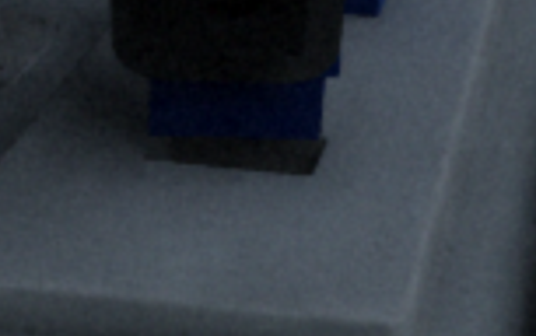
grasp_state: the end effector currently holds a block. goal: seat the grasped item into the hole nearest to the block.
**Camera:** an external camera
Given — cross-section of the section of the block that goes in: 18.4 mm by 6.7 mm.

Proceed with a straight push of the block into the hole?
Not yet. Swing the block's top 5° to the left, pivoting on its lower end. Turn it 13° clockwise, as seen from its top. Then push it straight in.
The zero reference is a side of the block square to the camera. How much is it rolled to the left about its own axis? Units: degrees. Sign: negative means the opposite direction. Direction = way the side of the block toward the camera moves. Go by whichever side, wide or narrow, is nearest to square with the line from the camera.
2
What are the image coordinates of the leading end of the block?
(237, 120)
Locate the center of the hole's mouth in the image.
(236, 148)
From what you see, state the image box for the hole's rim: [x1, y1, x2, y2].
[141, 122, 326, 175]
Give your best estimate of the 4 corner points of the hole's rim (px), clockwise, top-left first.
(164, 122), (326, 136), (311, 175), (141, 160)
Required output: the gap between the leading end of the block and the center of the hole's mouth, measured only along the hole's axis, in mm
4 mm
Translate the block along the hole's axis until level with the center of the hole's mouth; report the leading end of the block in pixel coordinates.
(239, 147)
